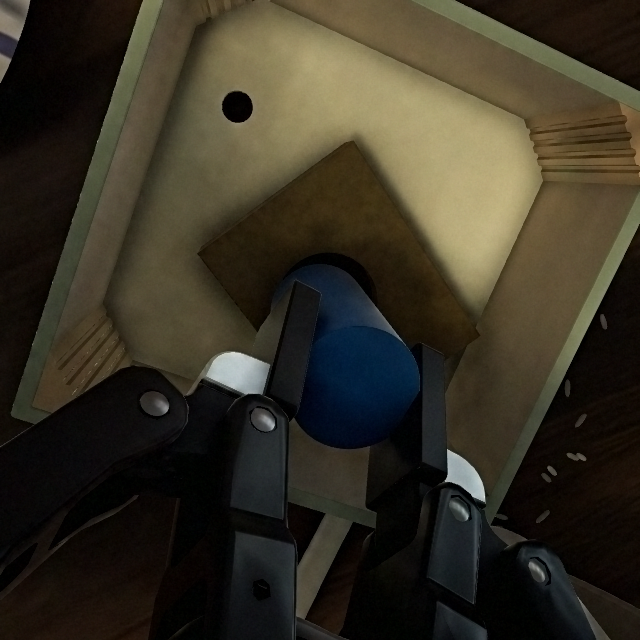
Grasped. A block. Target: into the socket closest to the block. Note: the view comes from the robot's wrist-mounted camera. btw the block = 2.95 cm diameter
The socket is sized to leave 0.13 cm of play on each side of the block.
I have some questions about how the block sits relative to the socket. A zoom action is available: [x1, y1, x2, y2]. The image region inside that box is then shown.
[250, 180, 460, 390]
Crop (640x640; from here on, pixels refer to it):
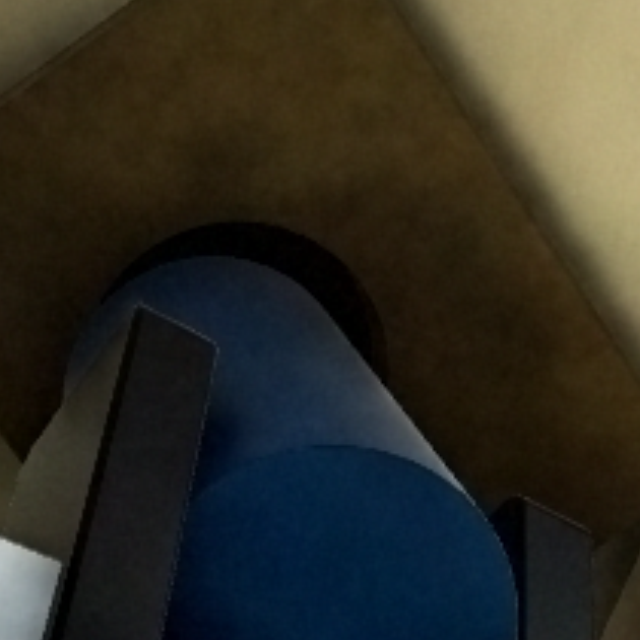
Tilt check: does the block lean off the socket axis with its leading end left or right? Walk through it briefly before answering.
Leading end at (208, 397)
50 mm back along its center line: (297, 589)
If it were straight, that would be at (276, 543)
The difference has a component of 21.9 px right
At about 12.98 px/mm, that's 21.9 / 12.98 = 1.7 mm
Its back end leans asin(1.7 / 50) = 2° that way, so its leading end points left
Final answer: left
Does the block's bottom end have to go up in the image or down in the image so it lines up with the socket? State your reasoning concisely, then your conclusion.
Leading end at (208, 397), socket at (235, 376)
Gap along the axis ≈ 3.7 mm
Pushed straight in, it lands at (204, 389)
Its miss has a component of 12.6 px down in the image
Scale that way ≈ 9.45 px/mm
Offset = 12.6 / 9.45 = 1.3 mm
Final answer: up
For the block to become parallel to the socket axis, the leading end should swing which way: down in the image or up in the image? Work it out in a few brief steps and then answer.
Leading end at (208, 397)
50 mm back along its center line: (297, 589)
If it were straight, that would be at (276, 543)
The difference has a component of 47.9 px down in the image
At about 12.5 px/mm, that's 47.9 / 12.5 = 3.8 mm
Its back end leans asin(3.8 / 50) = 4° that way, so its leading end points up in the image
Final answer: down
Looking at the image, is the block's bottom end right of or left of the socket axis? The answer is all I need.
left
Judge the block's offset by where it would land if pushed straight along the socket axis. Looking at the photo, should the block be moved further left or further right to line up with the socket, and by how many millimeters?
Further right, 3.3 mm
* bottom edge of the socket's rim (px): (235, 524)
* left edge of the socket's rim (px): (80, 379)
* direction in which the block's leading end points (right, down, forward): [-0.14, -0.31, 0.94]
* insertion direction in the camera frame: [-0.11, -0.24, 0.97]
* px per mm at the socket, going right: 9.6
